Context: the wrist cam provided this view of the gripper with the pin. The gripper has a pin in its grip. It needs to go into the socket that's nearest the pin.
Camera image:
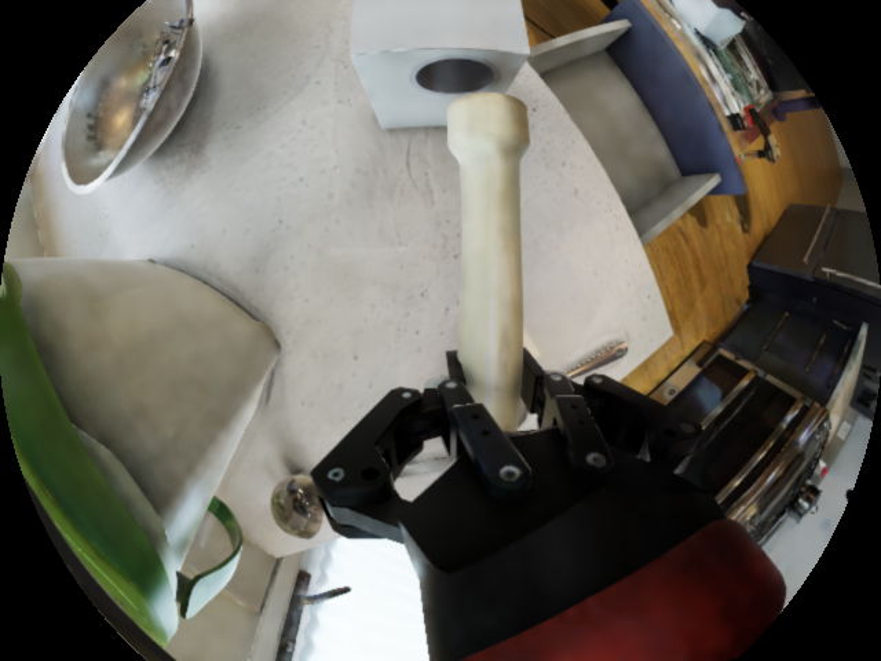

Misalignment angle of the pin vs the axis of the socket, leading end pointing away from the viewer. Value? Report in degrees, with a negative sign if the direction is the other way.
0.2
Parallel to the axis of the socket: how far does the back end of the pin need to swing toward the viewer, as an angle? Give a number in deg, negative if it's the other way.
-0.2
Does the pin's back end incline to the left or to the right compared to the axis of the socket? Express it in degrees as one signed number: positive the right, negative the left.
-0.6
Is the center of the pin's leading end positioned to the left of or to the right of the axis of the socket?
right
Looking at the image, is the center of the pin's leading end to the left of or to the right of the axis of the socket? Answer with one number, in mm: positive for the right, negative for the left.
14.7
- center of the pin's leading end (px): [487, 106]
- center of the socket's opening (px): [455, 77]
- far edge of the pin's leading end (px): [486, 120]
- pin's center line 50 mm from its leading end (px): [491, 202]
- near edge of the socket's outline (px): [451, 58]
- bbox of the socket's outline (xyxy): [415, 58, 494, 93]
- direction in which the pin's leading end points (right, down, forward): [-0.03, -0.95, -0.30]
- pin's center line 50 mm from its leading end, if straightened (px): [492, 202]
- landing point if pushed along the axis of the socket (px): [484, 74]
